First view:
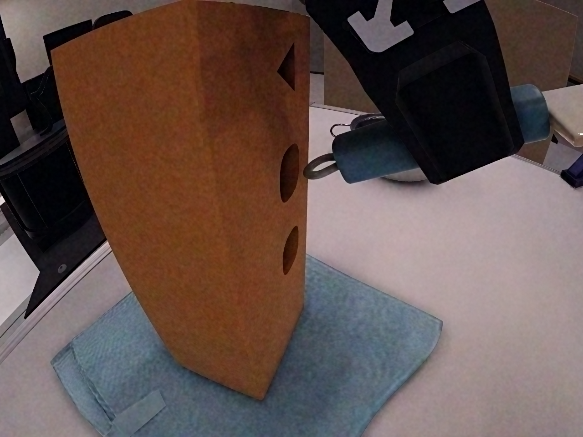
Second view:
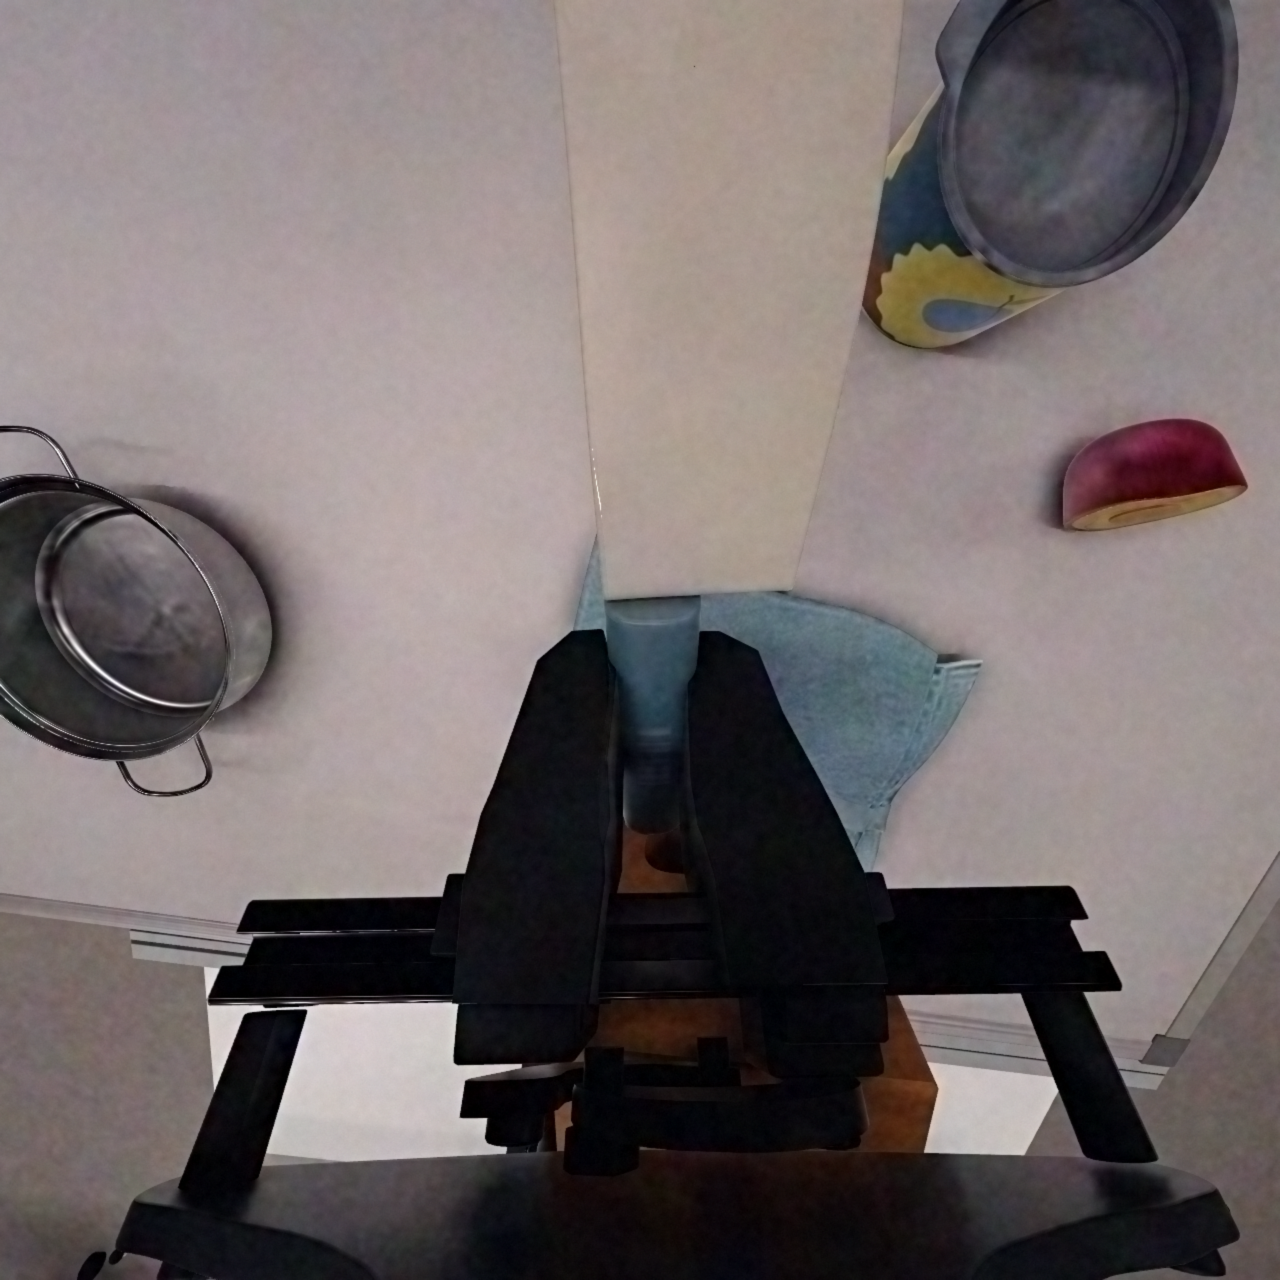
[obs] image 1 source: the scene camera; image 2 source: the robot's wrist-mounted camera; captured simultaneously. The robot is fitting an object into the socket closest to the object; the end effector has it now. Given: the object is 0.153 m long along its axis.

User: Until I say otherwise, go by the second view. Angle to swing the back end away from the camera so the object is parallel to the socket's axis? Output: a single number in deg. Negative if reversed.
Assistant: 26
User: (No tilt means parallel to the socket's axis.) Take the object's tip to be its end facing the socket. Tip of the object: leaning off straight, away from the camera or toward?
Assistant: Away
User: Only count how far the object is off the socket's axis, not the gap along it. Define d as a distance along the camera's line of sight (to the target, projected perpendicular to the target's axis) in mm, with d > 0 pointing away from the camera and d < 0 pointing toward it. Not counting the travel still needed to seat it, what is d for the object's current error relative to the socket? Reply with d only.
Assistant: 2.1
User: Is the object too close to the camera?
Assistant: No.
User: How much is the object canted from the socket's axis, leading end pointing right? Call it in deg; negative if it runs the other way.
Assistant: 0
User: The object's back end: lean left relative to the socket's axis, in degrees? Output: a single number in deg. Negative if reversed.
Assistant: 0
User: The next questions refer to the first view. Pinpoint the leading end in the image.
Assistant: (304, 170)
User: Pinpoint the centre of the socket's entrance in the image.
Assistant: (290, 172)
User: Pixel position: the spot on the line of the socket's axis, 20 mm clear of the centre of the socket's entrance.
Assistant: (359, 184)
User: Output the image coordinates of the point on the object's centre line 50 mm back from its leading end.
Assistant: (471, 127)
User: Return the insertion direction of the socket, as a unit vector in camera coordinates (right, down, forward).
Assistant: [-0.94, -0.19, 0.28]
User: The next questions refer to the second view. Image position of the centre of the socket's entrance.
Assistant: (678, 847)
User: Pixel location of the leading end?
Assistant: (652, 832)
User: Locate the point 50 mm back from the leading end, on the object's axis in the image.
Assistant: (652, 687)
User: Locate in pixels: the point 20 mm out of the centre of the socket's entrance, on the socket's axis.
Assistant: (680, 771)
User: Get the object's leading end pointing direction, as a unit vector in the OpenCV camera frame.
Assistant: [0.02, 0.75, 0.66]
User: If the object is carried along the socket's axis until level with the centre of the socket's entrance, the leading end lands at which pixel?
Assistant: (652, 840)
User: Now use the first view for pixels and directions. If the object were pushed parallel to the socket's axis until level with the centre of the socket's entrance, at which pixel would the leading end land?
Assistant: (297, 169)
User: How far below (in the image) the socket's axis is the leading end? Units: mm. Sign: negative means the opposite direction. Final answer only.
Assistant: -1.2
